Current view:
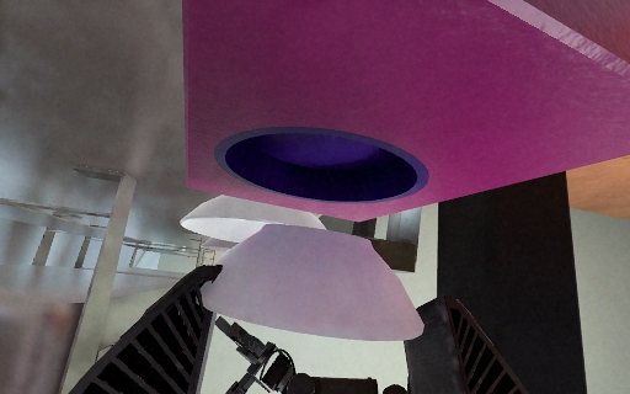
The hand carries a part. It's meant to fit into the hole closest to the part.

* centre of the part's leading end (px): [316, 234]
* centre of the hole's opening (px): [319, 176]
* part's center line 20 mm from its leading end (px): [307, 296]
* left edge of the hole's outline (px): [227, 165]
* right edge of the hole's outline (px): [412, 187]
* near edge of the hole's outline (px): [324, 134]
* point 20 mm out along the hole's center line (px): [312, 234]
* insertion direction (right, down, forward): [0.12, -0.96, 0.26]
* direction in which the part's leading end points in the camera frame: [0.15, -0.97, 0.21]
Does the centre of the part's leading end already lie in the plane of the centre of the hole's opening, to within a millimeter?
no
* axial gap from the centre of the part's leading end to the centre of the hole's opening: 19.2 mm
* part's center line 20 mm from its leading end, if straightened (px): [309, 296]
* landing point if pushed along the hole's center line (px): [323, 179]
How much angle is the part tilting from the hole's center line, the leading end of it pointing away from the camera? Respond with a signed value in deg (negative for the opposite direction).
-3
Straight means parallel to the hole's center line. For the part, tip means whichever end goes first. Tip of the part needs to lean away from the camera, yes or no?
Yes
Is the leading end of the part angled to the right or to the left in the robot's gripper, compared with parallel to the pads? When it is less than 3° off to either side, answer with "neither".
neither
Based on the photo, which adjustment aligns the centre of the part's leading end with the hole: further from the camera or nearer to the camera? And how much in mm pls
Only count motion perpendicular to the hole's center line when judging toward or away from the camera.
nearer, 3.0 mm
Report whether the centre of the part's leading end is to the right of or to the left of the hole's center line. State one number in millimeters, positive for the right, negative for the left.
1.3
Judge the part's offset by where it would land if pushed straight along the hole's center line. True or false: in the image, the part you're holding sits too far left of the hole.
False
